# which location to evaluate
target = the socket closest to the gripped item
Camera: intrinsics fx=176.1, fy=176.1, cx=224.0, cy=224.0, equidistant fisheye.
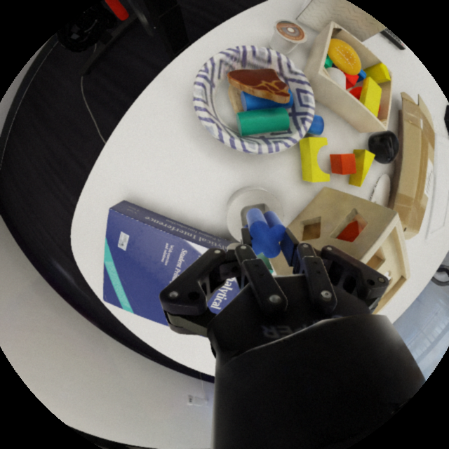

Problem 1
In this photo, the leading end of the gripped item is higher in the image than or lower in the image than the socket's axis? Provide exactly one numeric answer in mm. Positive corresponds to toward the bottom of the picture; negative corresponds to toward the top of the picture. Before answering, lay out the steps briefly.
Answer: Leading end at (260, 224), socket at (256, 219)
Gap along the axis ≈ 21.1 mm
Pushed straight in, it lands at (256, 218)
Its miss has a component of 0.2 px toward the top of the picture
Scale that way ≈ 0.77 px/mm
Offset = 0.2 / 0.77 = 0.3 mm
So: -0.3
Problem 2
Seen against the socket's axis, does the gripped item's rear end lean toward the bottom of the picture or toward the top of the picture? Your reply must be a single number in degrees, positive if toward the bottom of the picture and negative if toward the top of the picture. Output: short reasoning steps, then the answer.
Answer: Leading end at (260, 224)
30 mm back along its center line: (264, 236)
If it were straight, that would be at (266, 235)
The difference has a component of 1.0 px toward the bottom of the picture
At about 0.94 px/mm, that's 1.0 / 0.94 = 1.1 mm
Its rear end leans asin(1.1 / 30) = 2° that way, so its leading end points toward the top of the picture
So: 2
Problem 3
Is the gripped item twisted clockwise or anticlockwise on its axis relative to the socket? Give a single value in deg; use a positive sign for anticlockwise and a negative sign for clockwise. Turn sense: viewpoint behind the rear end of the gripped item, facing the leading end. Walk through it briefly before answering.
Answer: Across its leading end, its midline runs from (244, 221) to (274, 227)
Matched to the socket, that would run from (244, 226) to (275, 222)
So it's rolled about 20° clockwise
So: -20
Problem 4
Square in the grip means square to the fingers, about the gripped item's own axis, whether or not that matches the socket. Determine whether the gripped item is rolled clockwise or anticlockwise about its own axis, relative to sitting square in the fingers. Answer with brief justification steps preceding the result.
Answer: Across its leading end, its midline runs from (244, 221) to (274, 227)
Square in the fingers, that would run from (244, 224) to (275, 224)
So it's rolled about 11° clockwise
So: clockwise
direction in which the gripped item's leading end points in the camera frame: [0.04, -0.37, 0.93]
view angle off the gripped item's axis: 24°
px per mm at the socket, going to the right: 0.8
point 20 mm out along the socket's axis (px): (259, 224)
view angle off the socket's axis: 22°
